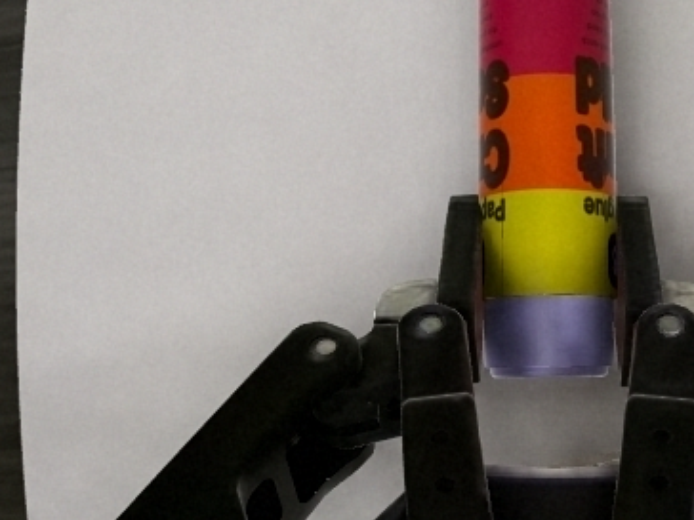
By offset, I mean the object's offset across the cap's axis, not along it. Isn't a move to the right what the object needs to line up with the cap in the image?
Yes

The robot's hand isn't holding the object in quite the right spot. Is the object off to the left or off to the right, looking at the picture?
It's off to the left.

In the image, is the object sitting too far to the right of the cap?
No

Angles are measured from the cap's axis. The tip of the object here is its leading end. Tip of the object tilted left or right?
Left
